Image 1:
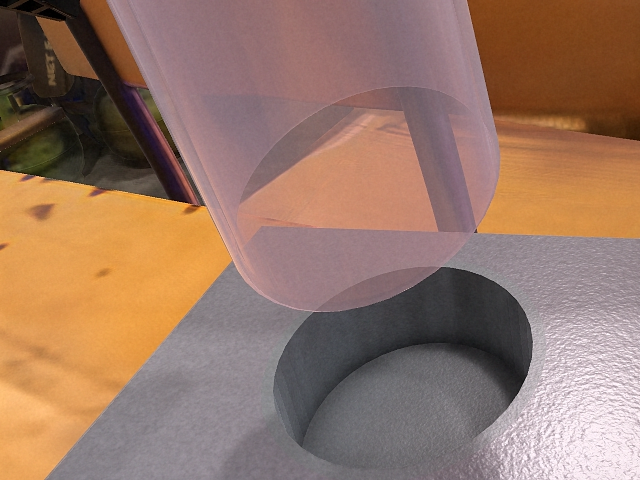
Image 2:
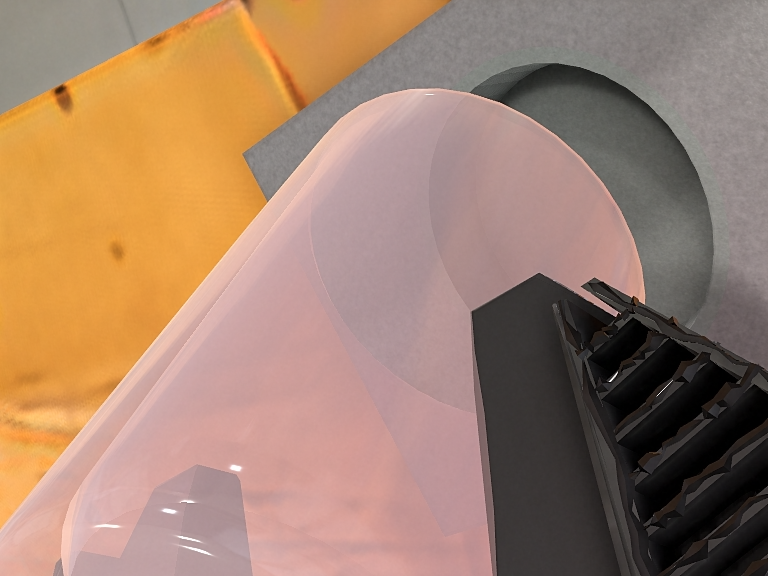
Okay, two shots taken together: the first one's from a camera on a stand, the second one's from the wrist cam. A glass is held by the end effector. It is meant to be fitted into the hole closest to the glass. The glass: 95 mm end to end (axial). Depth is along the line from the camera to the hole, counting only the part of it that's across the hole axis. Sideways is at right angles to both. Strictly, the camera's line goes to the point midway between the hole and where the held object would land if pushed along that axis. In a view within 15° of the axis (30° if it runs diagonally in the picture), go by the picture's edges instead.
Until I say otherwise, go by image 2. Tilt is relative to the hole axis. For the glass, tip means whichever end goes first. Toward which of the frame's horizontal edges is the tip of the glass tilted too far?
Toward the top edge

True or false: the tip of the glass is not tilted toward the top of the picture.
False

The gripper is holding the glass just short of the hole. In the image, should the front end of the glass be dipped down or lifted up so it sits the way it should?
down

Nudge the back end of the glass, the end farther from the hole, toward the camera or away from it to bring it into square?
Away from it

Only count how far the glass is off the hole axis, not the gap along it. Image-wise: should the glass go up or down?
Down

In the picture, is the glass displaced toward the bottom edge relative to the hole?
No

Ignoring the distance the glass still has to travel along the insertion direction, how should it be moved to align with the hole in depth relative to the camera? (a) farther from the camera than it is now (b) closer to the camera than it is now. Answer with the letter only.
b

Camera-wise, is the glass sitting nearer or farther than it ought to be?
farther
